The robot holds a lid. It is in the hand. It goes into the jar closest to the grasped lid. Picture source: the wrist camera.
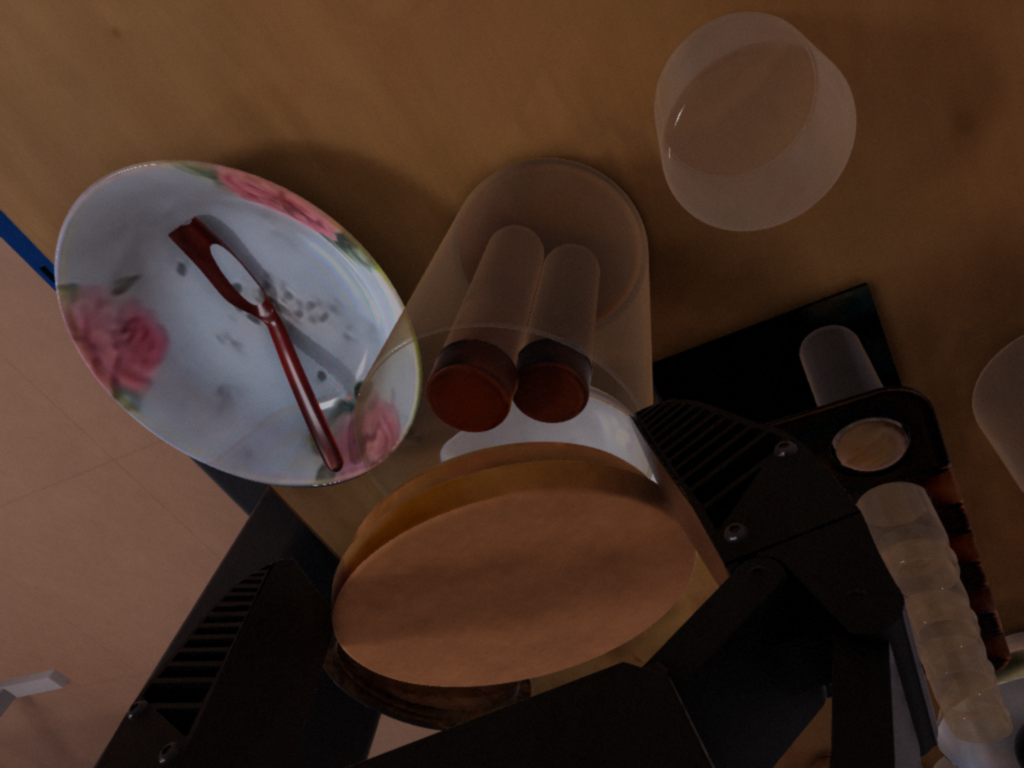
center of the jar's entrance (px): (499, 453)
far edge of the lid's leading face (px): (486, 620)
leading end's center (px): (508, 543)
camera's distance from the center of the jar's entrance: 21.3 cm
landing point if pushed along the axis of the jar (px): (521, 478)
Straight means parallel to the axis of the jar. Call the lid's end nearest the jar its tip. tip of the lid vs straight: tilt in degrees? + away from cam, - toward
-4°
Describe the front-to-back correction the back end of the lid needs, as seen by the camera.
Leaning toward the camera
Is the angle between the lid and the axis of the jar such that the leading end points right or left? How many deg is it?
left, 20°
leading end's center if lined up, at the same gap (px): (484, 517)
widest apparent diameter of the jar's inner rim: 294 px
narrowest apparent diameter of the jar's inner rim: 216 px
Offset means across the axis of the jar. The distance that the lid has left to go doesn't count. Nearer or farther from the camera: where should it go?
nearer
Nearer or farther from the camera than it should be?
farther
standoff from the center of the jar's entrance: 27.6 mm
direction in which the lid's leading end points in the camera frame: [-0.19, -0.67, 0.71]
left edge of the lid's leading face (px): (351, 555)
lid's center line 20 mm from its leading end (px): (521, 605)
